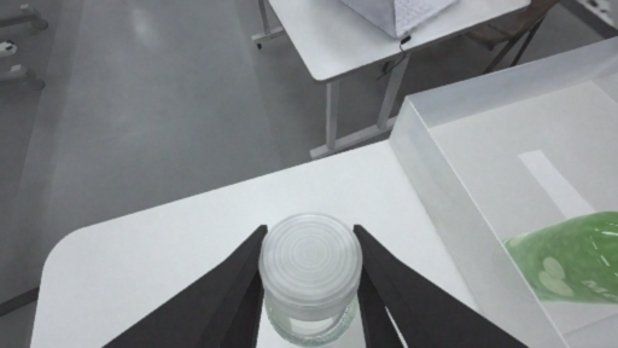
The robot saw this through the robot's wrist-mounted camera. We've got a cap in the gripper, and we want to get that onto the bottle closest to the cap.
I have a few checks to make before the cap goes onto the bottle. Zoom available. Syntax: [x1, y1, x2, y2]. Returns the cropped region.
[210, 158, 400, 348]
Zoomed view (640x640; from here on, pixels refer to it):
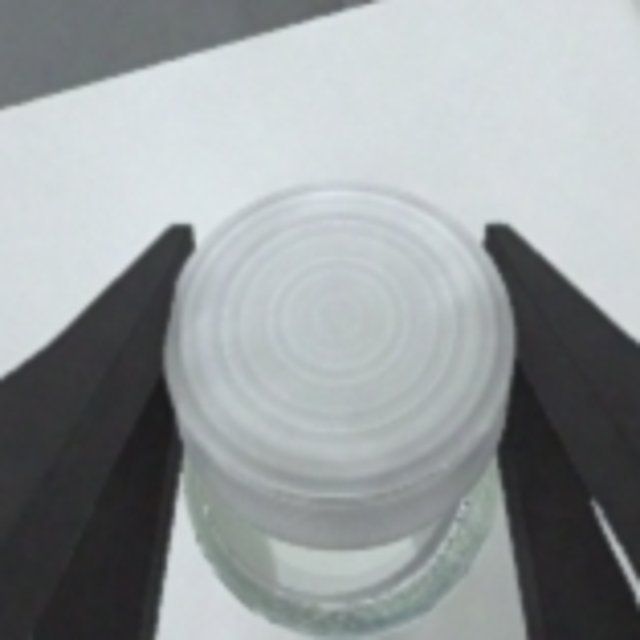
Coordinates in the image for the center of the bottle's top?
(326, 442)
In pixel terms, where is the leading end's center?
(340, 370)
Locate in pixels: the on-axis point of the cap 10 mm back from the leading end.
(338, 327)
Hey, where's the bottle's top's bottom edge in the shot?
(325, 595)
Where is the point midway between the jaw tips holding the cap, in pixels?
(339, 258)
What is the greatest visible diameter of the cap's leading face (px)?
333
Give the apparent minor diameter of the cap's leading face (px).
318
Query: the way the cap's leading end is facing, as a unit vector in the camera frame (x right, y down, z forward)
[0.03, 0.73, 0.68]
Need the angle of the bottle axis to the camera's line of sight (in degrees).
4
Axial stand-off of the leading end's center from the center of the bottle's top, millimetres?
Unclear from nearly end-on: roughly 8 to 21 mm. A look from the side would help.
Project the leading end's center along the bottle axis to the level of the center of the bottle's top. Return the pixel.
(345, 380)
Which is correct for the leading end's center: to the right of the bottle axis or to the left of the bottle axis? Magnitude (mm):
2.7 mm right
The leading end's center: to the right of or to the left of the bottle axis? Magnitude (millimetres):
2.7 mm right
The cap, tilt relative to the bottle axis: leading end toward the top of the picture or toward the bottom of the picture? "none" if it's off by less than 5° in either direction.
down
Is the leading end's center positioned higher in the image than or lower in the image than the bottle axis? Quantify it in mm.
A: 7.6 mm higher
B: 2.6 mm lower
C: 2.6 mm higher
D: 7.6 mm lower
A
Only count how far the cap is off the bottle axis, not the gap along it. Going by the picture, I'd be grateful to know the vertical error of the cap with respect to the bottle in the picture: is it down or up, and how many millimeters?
Up, 7.6 mm
